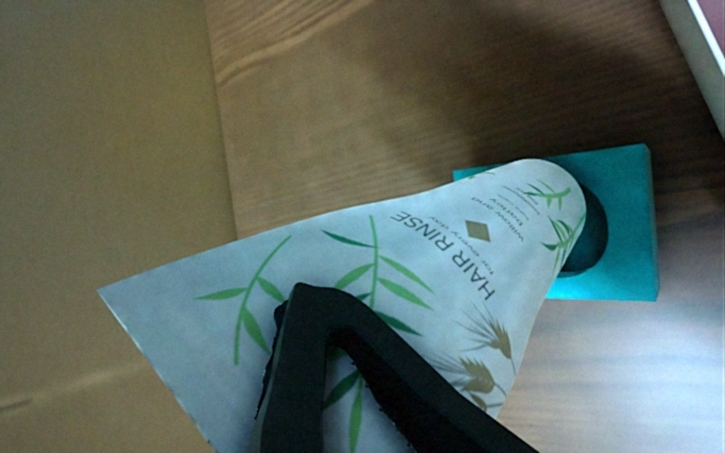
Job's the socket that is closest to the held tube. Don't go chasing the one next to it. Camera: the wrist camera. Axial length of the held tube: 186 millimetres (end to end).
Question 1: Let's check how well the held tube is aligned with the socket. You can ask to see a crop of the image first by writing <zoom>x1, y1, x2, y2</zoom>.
<zoom>360, 50, 680, 370</zoom>
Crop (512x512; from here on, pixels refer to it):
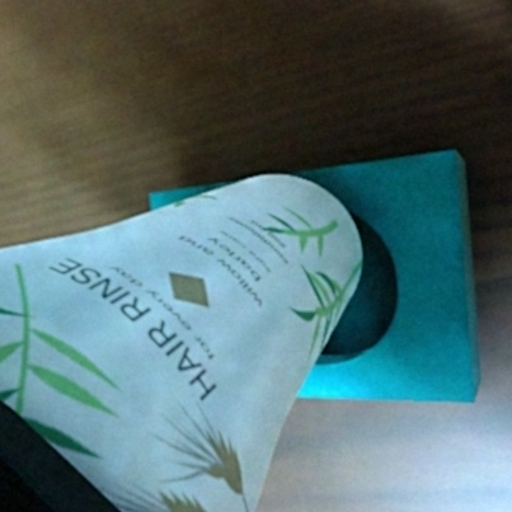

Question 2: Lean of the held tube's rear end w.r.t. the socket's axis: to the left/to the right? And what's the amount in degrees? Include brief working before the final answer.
Leading end at (276, 253)
50 mm back along its center line: (218, 296)
If it were straight, that would be at (220, 257)
The difference has a component of 2.8 px to the left
At about 3.94 px/mm, that's 2.8 / 3.94 = 0.7 mm
Its rear end leans asin(0.7 / 50) = 1° that way, so its leading end points to the right
Final answer: Left, 1°

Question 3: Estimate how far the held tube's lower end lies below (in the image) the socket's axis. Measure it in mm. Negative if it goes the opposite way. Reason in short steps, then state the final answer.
Leading end at (276, 253), socket at (305, 284)
Gap along the axis ≈ 7.5 mm
Pushed straight in, it lands at (282, 253)
Its miss has a component of 30.0 px toward the top of the picture
Scale that way ≈ 3.2 px/mm
Offset = 30.0 / 3.2 = 9.4 mm
Final answer: -9.4

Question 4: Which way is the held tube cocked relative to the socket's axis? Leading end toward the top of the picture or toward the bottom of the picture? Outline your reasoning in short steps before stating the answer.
Leading end at (276, 253)
50 mm back along its center line: (218, 296)
If it were straight, that would be at (220, 257)
The difference has a component of 39.3 px toward the bottom of the picture
At about 3.99 px/mm, that's 39.3 / 3.99 = 9.8 mm
Its rear end leans asin(9.8 / 50) = 11° that way, so its leading end points toward the top of the picture
Final answer: Up

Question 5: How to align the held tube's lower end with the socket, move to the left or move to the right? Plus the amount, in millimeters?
Right, 7.1 mm

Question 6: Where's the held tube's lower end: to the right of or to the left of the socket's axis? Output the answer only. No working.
Left

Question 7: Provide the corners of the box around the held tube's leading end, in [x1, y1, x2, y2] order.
[199, 174, 362, 330]

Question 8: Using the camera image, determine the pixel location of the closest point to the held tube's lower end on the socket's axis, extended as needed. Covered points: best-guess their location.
(299, 285)

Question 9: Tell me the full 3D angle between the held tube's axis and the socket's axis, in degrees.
11°
